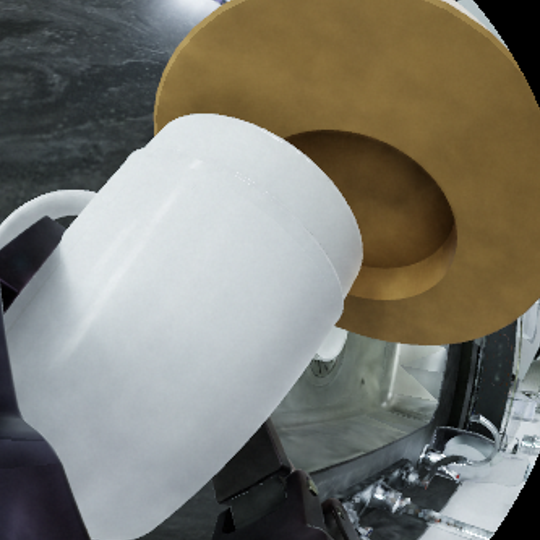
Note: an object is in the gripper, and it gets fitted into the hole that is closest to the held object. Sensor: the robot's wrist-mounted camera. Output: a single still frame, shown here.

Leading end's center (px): (257, 206)
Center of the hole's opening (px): (346, 232)
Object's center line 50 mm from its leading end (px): (148, 347)
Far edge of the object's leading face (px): (253, 249)
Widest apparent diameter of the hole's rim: 223 px
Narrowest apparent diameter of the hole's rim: 154 px
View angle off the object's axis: 63 degrees
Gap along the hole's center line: 9.4 mm
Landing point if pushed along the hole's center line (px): (268, 185)
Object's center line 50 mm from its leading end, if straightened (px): (162, 359)
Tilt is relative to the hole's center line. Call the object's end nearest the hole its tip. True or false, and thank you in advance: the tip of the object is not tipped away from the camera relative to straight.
True
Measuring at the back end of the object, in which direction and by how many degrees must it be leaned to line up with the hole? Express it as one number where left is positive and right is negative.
-8°
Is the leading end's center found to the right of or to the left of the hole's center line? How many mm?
Left, 27.7 mm
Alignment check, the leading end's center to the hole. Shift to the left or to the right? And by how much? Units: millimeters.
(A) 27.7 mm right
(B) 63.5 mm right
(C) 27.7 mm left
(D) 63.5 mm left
A
